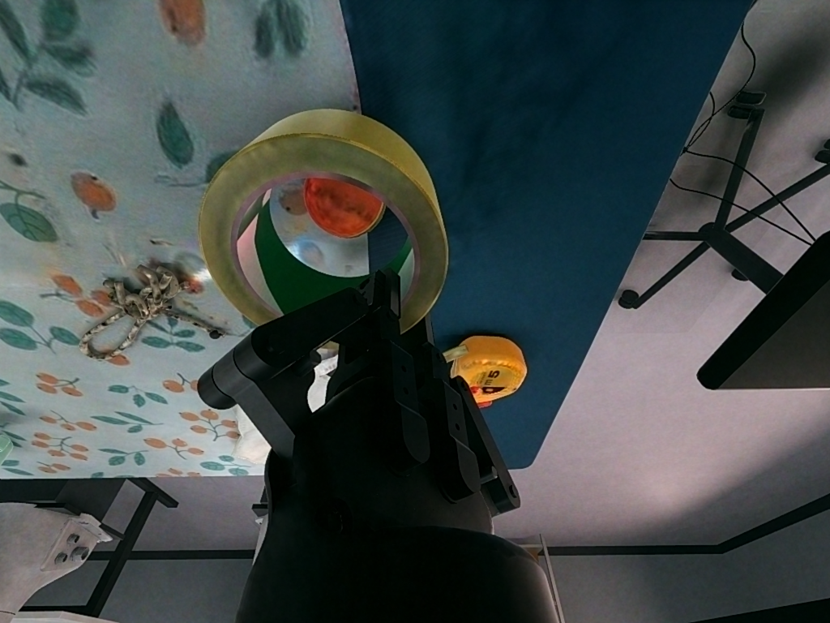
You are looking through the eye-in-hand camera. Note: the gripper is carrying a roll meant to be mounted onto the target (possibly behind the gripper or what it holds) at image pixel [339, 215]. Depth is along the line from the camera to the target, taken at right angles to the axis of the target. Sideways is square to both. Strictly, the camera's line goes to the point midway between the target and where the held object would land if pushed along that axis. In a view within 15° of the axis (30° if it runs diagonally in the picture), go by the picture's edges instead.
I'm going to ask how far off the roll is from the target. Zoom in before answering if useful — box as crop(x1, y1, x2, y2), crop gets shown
crop(240, 90, 510, 360)
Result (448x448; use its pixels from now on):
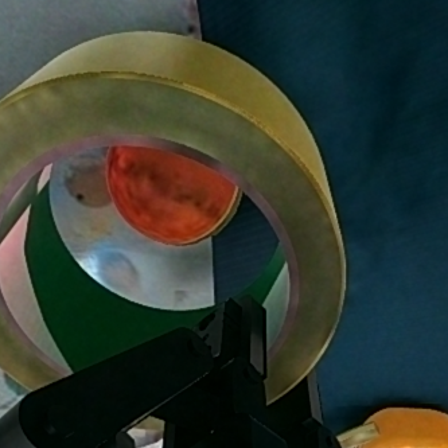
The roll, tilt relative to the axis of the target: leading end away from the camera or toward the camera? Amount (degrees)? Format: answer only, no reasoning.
Away, 4 degrees
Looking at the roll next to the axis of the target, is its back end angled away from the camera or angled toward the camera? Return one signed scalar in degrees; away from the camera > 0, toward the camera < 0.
-4
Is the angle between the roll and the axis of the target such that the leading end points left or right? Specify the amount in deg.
0 degrees
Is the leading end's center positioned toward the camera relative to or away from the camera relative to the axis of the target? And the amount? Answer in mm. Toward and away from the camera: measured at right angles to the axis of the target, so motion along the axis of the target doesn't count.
Toward, 1.7 mm
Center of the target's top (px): x=165, y=207
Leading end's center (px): x=169, y=214
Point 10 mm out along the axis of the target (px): x=161, y=222
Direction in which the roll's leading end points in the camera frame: [-0.04, -0.63, 0.78]
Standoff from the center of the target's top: 6.3 mm
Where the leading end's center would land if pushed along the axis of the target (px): x=171, y=204
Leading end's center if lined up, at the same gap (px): x=162, y=216
